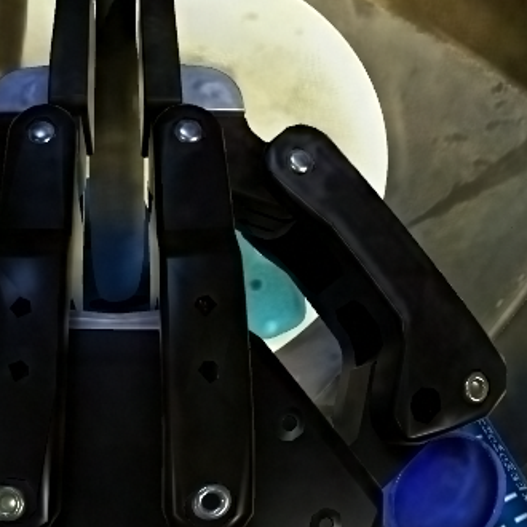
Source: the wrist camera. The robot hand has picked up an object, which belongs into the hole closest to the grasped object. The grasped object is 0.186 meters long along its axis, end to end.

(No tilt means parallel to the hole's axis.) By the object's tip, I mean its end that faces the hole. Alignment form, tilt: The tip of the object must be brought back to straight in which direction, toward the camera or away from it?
The tip must be brought back 6° toward the camera.
